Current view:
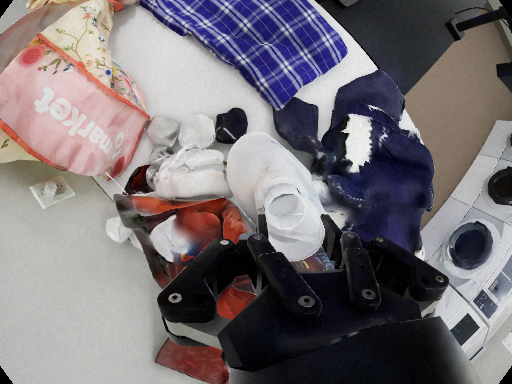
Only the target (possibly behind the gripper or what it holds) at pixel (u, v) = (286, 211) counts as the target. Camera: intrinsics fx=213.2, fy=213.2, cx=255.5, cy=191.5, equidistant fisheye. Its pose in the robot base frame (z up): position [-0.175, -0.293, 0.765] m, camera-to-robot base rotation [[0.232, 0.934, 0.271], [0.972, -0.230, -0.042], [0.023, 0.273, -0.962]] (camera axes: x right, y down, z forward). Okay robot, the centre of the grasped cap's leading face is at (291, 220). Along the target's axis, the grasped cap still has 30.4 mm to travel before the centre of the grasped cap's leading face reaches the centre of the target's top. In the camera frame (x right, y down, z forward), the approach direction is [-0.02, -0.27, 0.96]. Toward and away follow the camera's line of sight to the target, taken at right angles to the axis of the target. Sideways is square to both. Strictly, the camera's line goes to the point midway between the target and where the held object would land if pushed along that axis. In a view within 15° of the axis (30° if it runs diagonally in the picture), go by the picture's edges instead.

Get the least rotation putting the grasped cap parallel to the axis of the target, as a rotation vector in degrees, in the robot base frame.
[-3, -7, 0]
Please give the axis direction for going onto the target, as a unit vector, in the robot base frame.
[0.00, 0.00, -1.00]
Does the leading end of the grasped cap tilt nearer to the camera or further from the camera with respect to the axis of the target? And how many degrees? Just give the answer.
Nearer, 6°
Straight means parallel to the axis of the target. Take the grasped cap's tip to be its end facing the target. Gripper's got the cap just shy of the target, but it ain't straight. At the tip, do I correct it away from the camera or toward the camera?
Away
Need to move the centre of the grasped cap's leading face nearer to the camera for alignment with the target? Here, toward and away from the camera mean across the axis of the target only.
No
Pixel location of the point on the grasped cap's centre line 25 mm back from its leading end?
(296, 238)
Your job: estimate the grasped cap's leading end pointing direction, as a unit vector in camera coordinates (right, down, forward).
[0.00, -0.39, 0.92]
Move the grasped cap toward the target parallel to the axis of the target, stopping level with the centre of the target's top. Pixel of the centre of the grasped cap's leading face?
(285, 207)
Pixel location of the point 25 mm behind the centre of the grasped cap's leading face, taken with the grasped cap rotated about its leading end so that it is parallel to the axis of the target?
(297, 234)
